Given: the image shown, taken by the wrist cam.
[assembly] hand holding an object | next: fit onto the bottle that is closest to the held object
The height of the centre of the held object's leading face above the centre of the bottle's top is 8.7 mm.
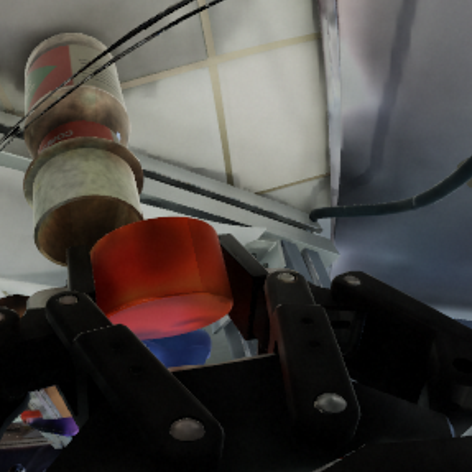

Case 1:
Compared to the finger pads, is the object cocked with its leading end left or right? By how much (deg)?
Left, 1°

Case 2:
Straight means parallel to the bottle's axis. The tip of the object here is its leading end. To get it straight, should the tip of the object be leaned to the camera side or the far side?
Lean it 13° to the far side.

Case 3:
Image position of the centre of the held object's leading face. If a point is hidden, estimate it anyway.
[153, 249]

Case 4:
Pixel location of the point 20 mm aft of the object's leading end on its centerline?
[164, 305]

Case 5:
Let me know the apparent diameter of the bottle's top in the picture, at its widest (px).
112 px

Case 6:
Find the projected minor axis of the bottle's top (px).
74 px

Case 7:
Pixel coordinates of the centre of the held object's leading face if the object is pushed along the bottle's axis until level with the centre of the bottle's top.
[149, 229]

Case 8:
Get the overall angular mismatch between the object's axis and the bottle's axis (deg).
13°

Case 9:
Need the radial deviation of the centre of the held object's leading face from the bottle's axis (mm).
20.4 mm
